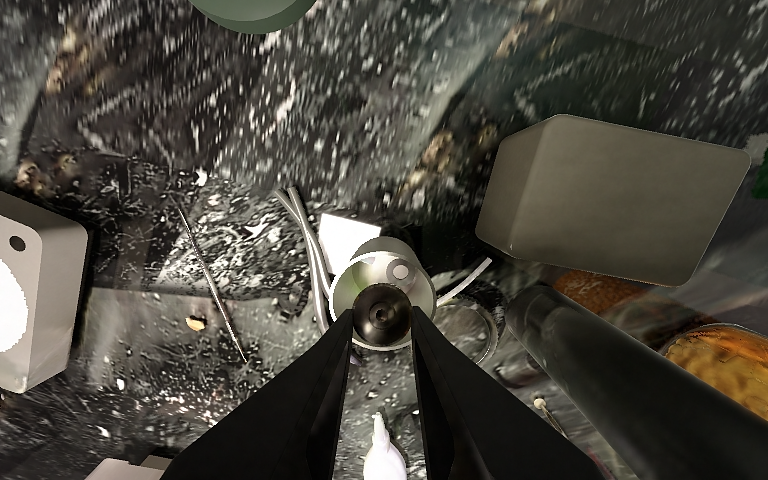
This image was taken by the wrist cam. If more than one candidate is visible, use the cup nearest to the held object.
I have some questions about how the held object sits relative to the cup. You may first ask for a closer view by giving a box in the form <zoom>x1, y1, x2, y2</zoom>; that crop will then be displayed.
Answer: <zoom>260, 190, 470, 400</zoom>
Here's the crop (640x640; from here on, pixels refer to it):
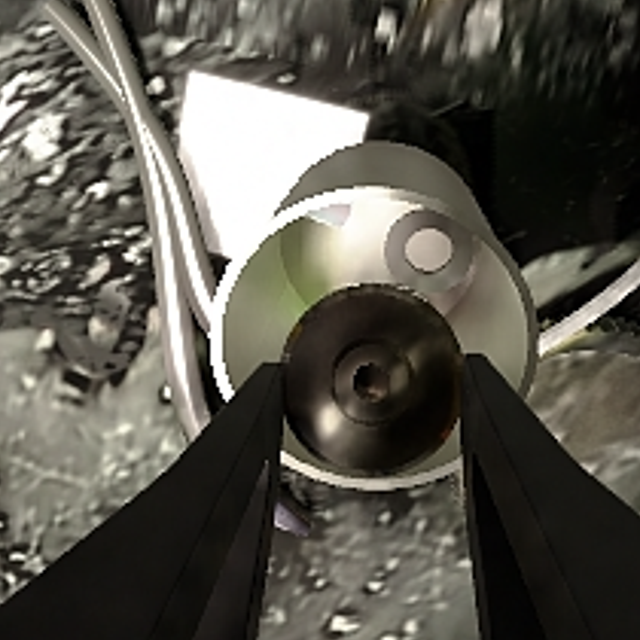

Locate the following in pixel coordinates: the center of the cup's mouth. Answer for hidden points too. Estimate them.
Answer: (373, 346)

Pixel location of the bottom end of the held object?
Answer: (372, 374)

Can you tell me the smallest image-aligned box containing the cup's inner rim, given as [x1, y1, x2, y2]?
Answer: [221, 198, 527, 480]

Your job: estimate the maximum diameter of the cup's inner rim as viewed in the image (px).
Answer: 307 px

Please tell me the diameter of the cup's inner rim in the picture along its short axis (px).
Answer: 280 px

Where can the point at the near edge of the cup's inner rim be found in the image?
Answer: (382, 198)

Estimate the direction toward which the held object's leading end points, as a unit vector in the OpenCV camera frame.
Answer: [0.00, 0.12, 0.99]

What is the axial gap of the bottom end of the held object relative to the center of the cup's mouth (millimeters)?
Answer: 8.8 mm

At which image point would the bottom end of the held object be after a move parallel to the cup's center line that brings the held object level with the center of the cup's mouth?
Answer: (373, 348)

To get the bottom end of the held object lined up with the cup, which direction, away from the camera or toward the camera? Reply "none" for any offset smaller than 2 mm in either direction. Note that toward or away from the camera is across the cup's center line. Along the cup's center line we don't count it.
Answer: none

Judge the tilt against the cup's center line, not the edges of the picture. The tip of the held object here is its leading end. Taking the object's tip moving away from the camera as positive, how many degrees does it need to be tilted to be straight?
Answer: -19°

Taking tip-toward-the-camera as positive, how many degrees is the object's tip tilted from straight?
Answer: -19 degrees
